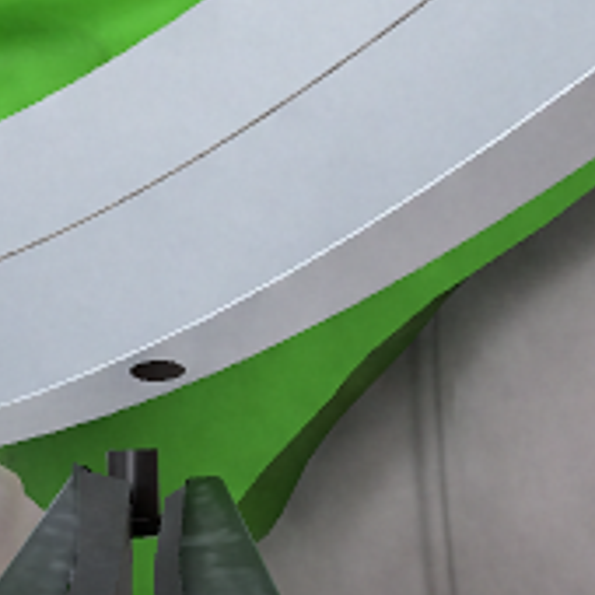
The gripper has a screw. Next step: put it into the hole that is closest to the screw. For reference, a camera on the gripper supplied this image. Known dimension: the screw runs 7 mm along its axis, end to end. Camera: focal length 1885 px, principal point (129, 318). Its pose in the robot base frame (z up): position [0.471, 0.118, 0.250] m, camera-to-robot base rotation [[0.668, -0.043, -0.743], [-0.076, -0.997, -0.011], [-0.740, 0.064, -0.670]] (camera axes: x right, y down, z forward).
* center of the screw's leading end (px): (132, 449)
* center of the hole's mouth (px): (157, 371)
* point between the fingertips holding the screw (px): (139, 465)
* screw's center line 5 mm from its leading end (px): (134, 511)
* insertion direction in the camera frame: [-0.01, -0.92, 0.40]
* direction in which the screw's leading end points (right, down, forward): [-0.03, -1.00, 0.06]
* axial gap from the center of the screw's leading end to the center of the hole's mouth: 4.7 mm
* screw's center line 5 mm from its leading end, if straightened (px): (133, 508)
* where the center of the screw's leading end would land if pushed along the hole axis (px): (131, 395)
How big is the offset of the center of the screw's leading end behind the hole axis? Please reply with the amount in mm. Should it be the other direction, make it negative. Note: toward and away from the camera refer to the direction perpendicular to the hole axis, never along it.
+5.3
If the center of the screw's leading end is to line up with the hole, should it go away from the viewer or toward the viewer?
toward
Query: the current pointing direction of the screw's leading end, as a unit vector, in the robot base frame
[-0.02, 1.00, -0.08]
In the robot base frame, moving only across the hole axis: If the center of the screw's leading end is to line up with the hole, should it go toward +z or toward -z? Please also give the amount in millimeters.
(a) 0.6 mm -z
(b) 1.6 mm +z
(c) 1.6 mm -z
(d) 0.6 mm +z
b
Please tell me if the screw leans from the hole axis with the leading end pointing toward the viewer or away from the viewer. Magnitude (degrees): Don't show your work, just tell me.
toward, 21°
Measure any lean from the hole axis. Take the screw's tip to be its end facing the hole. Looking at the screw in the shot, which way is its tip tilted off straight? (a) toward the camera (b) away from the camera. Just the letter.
a
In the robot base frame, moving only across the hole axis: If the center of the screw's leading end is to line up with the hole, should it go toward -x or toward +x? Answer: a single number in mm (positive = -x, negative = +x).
-5.1
